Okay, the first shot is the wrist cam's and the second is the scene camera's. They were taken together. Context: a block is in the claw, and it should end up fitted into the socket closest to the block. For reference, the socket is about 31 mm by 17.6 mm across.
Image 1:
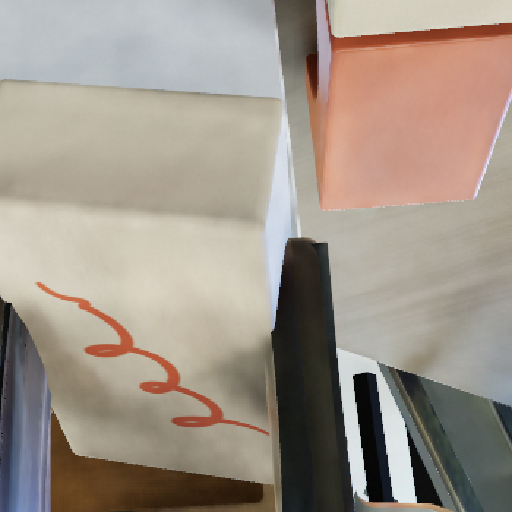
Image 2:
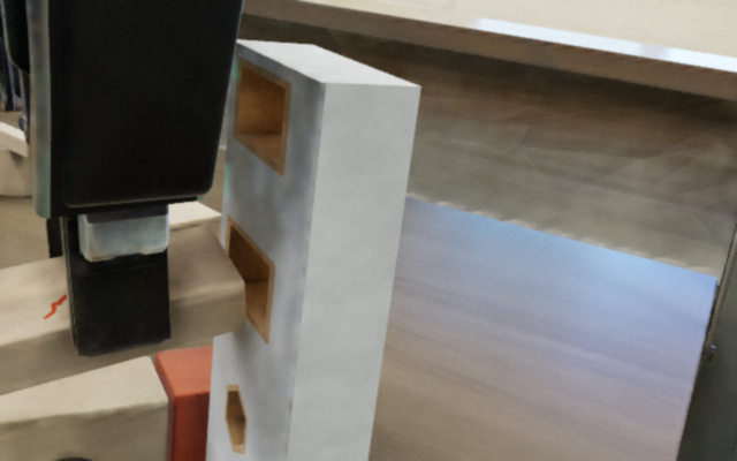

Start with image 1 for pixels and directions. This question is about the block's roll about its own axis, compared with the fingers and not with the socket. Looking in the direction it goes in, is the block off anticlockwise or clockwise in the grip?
clockwise
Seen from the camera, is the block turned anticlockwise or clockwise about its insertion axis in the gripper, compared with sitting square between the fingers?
Clockwise
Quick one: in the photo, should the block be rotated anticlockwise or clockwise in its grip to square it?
It should be rotated anticlockwise in its grip.
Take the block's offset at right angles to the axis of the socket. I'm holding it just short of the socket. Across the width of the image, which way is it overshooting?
To the right.
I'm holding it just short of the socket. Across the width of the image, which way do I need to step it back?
To the left.
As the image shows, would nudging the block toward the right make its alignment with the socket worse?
Yes
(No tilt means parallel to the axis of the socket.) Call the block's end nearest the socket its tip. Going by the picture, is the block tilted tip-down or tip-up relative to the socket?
tip-down
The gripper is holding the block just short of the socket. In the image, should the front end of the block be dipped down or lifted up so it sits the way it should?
up
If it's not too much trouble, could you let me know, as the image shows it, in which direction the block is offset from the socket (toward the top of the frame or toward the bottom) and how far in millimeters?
Toward the top of the frame, 2 mm
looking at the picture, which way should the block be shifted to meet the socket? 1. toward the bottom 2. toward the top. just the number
1
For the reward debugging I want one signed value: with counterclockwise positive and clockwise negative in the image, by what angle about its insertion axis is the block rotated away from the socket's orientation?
-12°
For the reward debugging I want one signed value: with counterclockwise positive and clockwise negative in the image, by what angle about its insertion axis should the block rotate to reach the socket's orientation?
12°
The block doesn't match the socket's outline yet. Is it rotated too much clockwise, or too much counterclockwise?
It's rotated too much clockwise.
